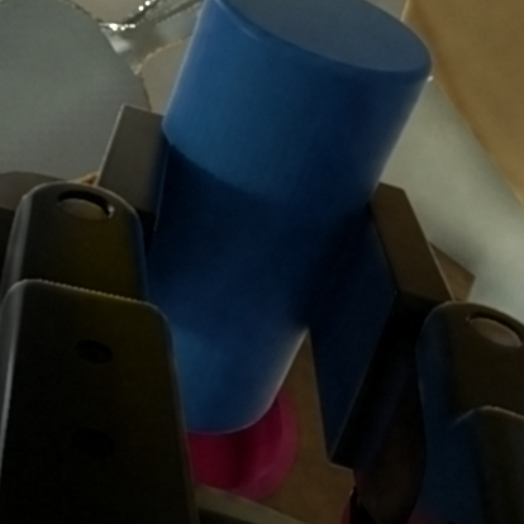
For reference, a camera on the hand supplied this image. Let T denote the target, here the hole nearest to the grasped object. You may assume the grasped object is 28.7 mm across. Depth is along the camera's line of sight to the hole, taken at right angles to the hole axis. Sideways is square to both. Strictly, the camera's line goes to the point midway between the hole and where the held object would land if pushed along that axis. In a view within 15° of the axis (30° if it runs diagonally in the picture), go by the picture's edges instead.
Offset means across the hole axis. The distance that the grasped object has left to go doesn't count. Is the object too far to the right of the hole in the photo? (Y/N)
N
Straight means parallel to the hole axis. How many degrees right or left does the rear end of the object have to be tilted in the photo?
13° right.
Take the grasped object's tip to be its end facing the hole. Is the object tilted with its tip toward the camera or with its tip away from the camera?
It's tilted 5° with its tip toward the camera.
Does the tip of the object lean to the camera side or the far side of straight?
It leans to the camera side, by 5°.
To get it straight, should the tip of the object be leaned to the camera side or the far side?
Lean it 5° to the far side.
